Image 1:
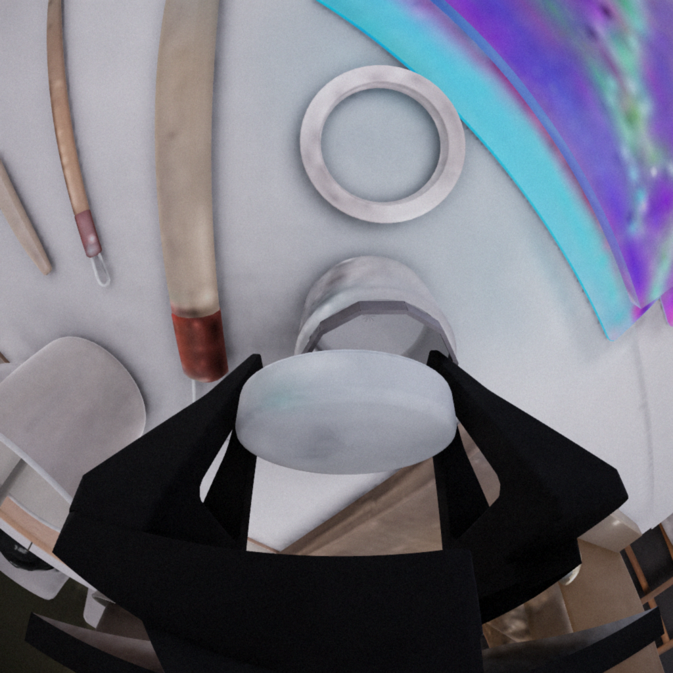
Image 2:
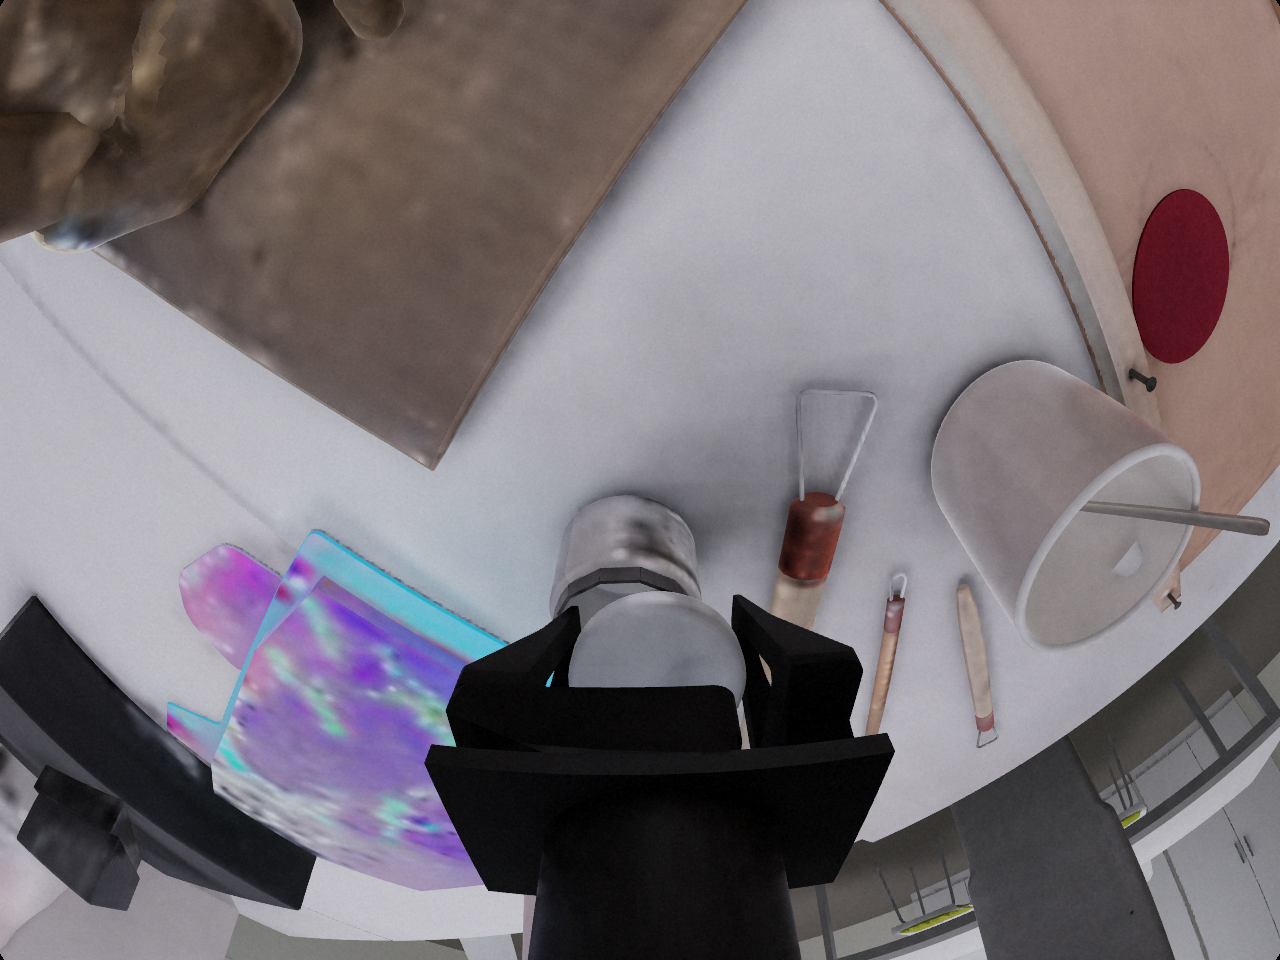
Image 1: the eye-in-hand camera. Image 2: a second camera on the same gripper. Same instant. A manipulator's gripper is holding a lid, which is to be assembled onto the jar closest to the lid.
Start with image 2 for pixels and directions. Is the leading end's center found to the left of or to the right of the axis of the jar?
Right
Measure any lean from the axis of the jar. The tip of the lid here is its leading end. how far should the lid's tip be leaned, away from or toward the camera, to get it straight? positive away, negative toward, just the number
-22°
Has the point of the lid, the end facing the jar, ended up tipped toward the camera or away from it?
Away from it
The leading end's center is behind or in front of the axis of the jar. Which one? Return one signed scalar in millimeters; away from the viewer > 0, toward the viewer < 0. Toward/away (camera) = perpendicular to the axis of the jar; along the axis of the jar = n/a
1
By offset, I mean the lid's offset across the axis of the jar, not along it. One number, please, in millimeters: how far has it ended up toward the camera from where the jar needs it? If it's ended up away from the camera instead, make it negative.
-1 mm
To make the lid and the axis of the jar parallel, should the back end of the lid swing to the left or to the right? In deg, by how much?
1 degree right
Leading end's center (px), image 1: (346, 412)
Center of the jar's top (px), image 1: (379, 382)
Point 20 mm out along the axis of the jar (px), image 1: (386, 424)
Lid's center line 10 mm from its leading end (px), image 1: (346, 444)
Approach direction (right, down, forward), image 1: [0.01, -0.49, 0.87]
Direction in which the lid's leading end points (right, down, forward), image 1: [0.01, -0.78, 0.63]
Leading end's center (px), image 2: (657, 669)
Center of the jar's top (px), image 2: (625, 632)
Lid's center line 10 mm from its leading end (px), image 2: (657, 684)
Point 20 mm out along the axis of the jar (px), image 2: (623, 674)
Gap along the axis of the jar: 17 mm
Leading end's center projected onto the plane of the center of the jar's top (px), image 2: (656, 635)
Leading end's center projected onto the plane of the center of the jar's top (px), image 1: (345, 378)
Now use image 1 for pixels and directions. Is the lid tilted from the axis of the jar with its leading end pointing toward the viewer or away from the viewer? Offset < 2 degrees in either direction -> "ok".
Toward
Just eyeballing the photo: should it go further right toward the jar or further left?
It should go further right.
